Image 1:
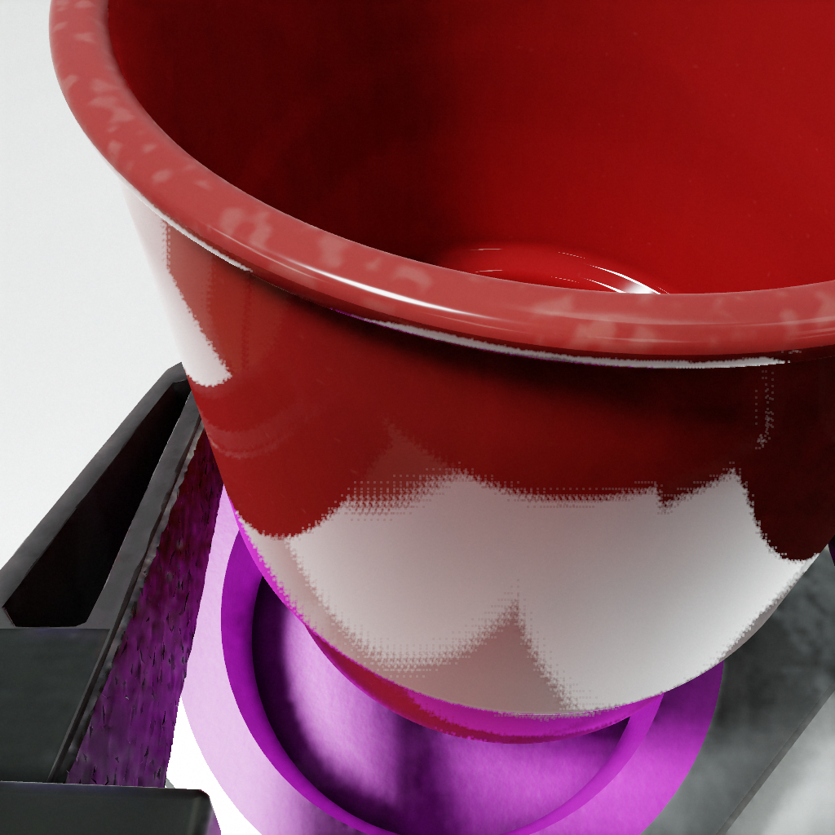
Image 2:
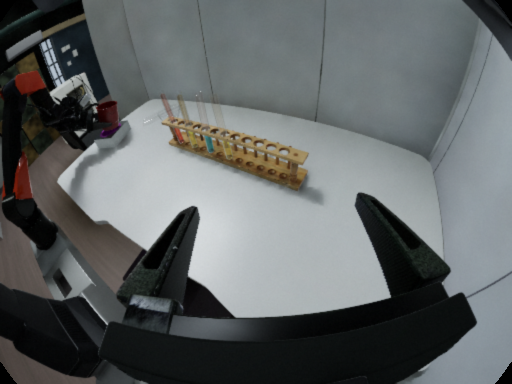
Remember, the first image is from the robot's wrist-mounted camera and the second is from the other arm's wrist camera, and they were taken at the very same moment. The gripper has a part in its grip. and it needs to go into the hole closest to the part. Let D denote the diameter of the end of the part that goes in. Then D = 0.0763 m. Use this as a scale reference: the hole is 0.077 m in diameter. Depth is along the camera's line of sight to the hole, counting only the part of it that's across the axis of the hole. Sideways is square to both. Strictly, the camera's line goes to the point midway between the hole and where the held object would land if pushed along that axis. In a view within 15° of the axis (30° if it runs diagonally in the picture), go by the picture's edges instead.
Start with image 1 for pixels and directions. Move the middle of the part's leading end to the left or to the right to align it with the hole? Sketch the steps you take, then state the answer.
Lower end at [501, 524], hole at [445, 597]
Gap along the axis ≈ 14.9 mm
Pushed straight in, it lands at [496, 549]
Its miss has a component of 52.0 px to the right
Scale that way ≈ 5.81 px/mm
Offset = 52.0 / 5.81 = 9.0 mm
Answer: left

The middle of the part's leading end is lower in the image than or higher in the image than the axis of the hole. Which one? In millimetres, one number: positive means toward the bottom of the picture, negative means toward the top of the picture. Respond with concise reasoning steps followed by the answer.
Lower end at [501, 524], hole at [445, 597]
Gap along the axis ≈ 14.9 mm
Pushed straight in, it lands at [496, 549]
Its miss has a component of 47.6 px toward the top of the picture
Scale that way ≈ 5.74 px/mm
Offset = 47.6 / 5.74 = 8.3 mm
Answer: -8.3

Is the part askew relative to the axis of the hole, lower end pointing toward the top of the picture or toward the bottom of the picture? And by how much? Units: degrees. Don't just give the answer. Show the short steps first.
Lower end at [501, 524]
50 mm back along its center line: [535, 299]
If it were straight, that would be at [526, 389]
The difference has a component of 96.8 px toward the top of the picture
At about 8.15 px/mm, that's 96.8 / 8.15 = 11.9 mm
Its top leans asin(11.9 / 50) = 14° that way, so its lower end points toward the bottom of the picture
Answer: 14 deg down

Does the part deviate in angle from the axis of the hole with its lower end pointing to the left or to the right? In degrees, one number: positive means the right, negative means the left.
-2
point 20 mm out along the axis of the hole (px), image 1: [445, 569]
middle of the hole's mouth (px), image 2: [110, 129]
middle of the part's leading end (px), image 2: [110, 126]
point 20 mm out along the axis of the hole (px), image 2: [108, 125]
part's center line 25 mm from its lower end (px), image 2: [109, 120]
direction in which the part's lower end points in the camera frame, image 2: [-0.16, 0.72, 0.68]
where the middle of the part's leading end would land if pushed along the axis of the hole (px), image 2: [112, 129]
